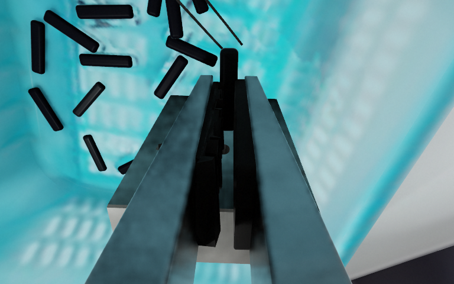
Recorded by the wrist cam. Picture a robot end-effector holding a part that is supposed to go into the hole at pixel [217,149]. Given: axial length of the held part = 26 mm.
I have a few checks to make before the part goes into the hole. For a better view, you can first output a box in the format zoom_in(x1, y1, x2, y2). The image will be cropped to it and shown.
zoom_in(110, 30, 300, 220)
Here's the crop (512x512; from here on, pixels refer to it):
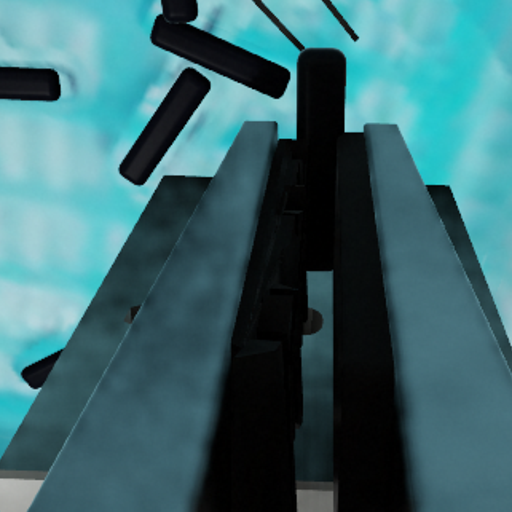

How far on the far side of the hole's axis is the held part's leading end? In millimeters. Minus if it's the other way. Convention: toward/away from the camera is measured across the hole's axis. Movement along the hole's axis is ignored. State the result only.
-7

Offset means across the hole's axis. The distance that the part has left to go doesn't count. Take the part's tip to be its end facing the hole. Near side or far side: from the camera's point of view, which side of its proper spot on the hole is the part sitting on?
Near side

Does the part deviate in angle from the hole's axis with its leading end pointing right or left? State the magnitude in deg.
right, 1 deg

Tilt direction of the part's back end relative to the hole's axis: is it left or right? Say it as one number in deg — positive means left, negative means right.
1

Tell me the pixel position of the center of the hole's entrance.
(290, 320)

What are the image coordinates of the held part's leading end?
(317, 269)

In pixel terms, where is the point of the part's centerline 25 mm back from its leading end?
(321, 59)

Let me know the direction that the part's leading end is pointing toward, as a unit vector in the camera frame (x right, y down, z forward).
[-0.02, 0.86, 0.50]

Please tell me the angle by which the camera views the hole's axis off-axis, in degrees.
59 deg

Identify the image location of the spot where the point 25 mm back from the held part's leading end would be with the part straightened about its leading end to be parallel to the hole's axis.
(325, 59)

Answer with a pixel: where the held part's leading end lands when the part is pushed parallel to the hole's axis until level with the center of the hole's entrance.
(314, 349)
